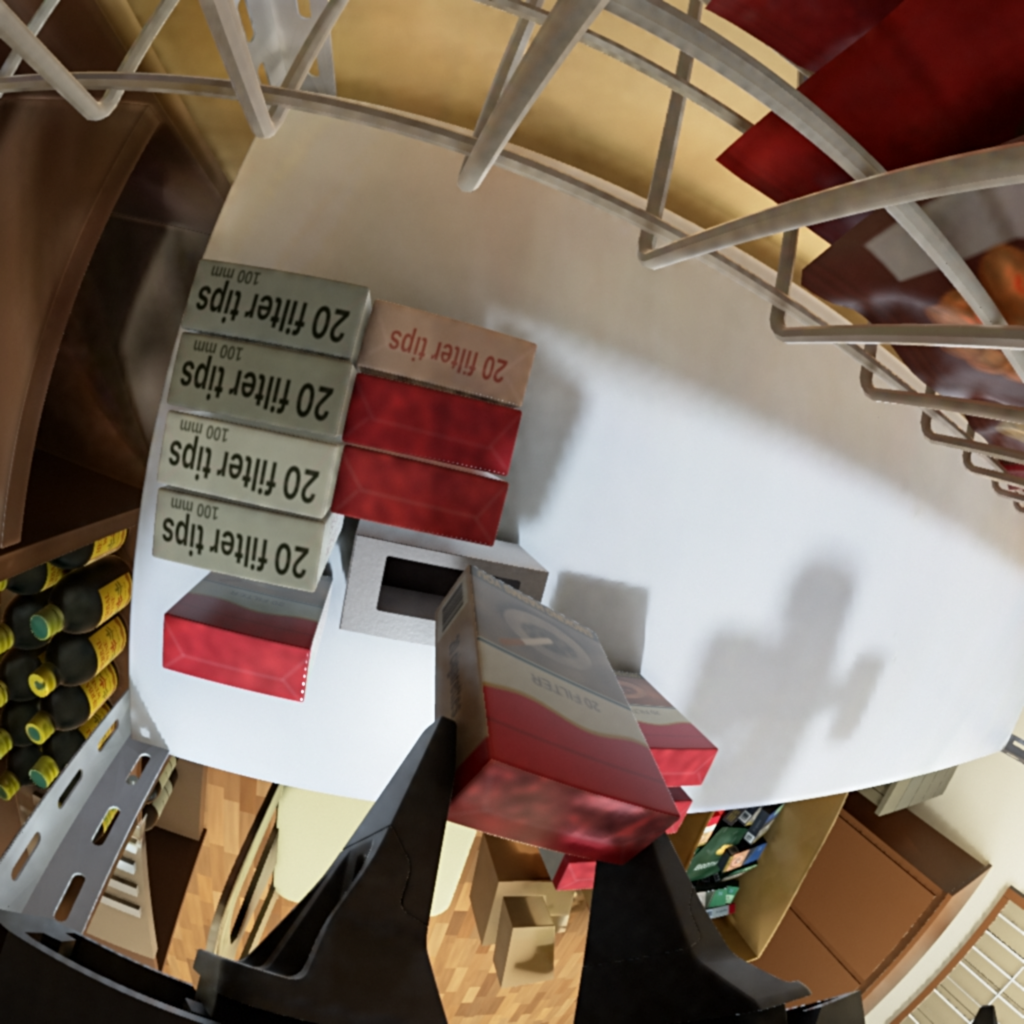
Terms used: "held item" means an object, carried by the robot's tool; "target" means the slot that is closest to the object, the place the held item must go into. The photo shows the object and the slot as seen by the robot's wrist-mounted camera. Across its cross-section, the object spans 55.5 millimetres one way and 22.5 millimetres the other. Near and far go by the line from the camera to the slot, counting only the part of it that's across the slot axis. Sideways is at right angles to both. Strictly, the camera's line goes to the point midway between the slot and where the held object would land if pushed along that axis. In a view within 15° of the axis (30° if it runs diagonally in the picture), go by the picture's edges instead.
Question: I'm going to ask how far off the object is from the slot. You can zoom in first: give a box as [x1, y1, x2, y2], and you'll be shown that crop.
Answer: [190, 340, 720, 870]
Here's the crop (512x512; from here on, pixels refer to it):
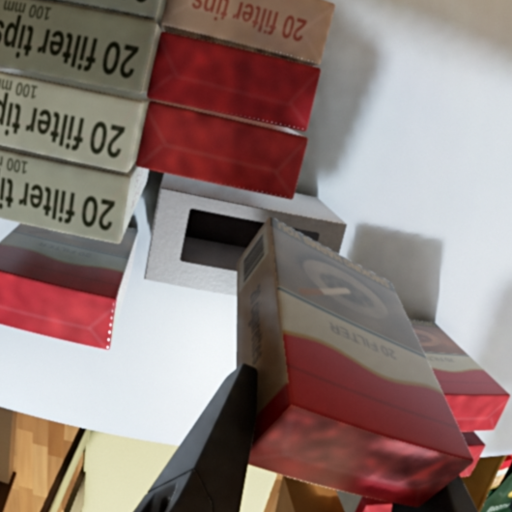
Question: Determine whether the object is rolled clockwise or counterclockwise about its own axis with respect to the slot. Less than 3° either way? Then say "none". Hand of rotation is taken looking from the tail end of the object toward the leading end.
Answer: clockwise
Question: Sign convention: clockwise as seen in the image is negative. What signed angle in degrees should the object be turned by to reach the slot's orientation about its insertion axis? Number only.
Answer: 18
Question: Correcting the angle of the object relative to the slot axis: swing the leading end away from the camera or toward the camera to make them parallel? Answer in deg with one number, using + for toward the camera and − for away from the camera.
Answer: -7
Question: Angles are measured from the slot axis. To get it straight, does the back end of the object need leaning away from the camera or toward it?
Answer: Toward the camera
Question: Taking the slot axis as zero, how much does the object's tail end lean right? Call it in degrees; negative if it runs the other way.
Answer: -10
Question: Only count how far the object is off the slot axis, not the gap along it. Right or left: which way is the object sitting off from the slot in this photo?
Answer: right
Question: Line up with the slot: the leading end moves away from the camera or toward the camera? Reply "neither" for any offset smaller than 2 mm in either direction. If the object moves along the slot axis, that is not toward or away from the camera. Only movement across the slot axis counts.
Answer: toward
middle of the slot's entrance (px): (250,247)
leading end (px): (316,273)
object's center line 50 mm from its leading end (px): (339,364)
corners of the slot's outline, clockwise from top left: (190,207), (320,232), (306,282), (179,261)
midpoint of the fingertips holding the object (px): (335,407)
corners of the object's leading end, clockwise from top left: (269,214), (392,281), (357,322), (236,262)
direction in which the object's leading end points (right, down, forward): [-0.12, -0.34, 0.93]
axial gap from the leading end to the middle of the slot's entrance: 33 mm
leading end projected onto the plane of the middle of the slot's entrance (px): (297,245)
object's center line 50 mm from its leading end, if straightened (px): (360,337)
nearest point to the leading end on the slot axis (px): (261,276)
